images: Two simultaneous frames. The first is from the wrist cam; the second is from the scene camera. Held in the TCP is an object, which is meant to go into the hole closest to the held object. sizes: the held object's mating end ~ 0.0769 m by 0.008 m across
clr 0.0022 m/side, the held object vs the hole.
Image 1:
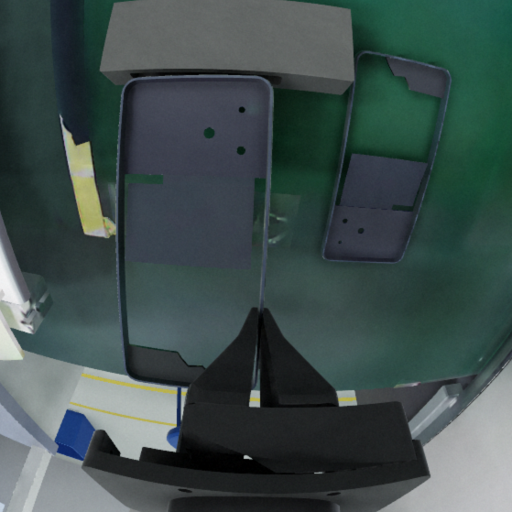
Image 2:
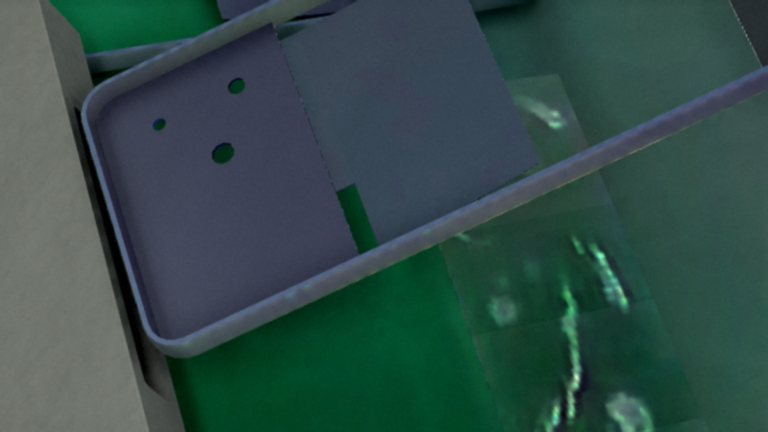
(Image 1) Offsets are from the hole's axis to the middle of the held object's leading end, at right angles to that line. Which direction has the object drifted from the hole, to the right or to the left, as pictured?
It has drifted to the left.
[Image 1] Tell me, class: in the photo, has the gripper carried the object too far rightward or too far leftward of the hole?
It has carried it too far leftward.
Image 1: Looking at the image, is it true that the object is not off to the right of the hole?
Yes
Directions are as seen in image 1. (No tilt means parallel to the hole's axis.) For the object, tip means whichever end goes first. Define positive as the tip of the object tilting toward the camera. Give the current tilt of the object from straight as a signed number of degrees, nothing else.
2
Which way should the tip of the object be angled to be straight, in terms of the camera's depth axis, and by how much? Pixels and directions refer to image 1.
Away from the camera, 2°
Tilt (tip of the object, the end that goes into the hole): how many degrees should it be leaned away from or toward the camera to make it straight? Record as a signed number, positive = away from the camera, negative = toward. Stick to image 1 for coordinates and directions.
2°
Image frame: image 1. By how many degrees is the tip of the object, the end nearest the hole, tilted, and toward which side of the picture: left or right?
2° to the left
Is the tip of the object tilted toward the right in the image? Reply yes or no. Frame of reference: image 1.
no
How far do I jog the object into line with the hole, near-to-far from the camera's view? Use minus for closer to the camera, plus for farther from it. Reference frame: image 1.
+10 mm
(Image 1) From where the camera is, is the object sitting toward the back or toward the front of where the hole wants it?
front
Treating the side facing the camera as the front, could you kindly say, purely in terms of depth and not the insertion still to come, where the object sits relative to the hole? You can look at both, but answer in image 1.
In front of it
